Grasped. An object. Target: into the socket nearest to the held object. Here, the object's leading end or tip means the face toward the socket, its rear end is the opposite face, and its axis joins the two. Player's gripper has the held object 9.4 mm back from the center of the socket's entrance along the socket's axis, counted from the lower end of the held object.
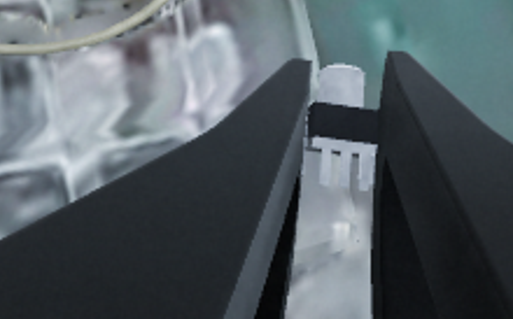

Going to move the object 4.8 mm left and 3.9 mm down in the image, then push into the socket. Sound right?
Yes. It's already straight, so go ahead.
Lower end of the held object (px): (328, 137)
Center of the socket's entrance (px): (279, 174)
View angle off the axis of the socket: 15 degrees
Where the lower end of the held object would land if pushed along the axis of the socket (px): (311, 149)
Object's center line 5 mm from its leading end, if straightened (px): (338, 129)
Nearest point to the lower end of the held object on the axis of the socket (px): (295, 163)
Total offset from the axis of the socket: 6.2 mm
